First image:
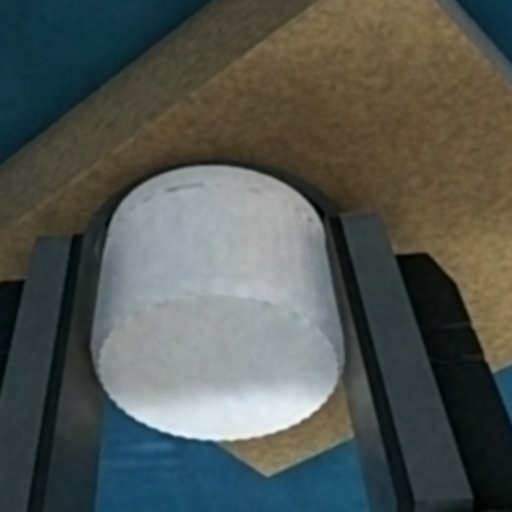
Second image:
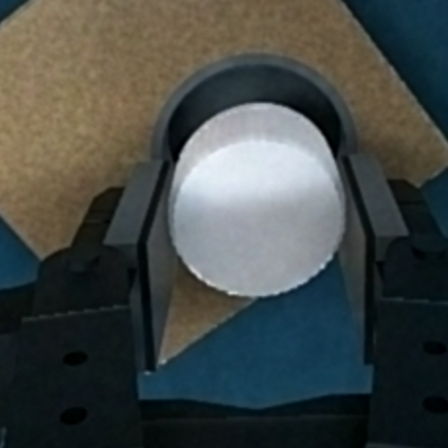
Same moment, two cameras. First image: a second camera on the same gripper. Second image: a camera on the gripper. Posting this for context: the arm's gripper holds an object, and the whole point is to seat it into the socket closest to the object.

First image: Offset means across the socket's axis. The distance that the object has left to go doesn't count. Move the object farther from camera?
Yes
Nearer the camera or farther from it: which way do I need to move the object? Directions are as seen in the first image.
Farther from it.
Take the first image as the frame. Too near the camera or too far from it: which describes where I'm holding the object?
Too near the camera.
